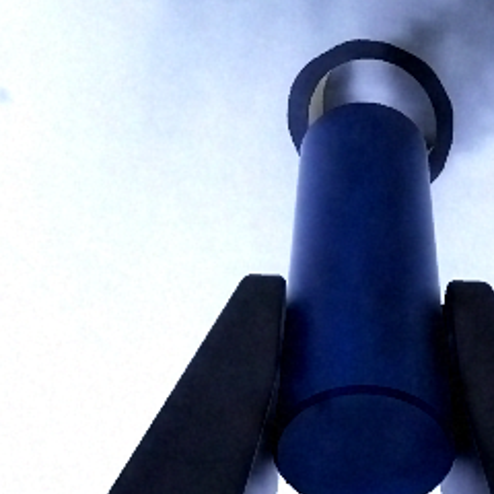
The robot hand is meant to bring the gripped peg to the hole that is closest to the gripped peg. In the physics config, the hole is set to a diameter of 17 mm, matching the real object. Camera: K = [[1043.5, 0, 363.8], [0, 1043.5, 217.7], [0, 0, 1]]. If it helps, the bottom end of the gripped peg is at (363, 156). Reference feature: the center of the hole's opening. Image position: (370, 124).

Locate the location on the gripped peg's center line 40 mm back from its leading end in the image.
(360, 379)
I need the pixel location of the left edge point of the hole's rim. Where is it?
(306, 119)
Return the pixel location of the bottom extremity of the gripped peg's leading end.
(363, 208)
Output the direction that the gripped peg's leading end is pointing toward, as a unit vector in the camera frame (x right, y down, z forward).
[0.01, -0.57, 0.82]
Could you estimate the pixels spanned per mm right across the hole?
7.6
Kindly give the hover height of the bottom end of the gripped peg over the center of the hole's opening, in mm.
5.2 mm
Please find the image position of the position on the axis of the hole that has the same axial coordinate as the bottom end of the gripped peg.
(361, 136)
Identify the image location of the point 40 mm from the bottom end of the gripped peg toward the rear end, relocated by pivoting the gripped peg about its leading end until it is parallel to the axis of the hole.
(265, 297)
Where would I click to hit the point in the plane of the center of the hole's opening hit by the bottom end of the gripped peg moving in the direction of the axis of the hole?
(372, 143)
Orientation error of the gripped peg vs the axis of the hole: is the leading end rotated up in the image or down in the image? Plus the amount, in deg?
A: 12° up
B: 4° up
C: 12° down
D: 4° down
A
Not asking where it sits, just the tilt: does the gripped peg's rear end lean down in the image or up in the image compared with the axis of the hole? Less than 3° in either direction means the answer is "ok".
Down
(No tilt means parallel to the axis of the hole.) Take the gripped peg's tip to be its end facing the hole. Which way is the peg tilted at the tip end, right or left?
Left
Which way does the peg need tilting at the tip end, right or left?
Right
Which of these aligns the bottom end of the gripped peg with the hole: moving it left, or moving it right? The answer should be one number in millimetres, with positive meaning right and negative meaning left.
-0.3
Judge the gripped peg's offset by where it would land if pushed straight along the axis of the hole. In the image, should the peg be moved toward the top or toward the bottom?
Top
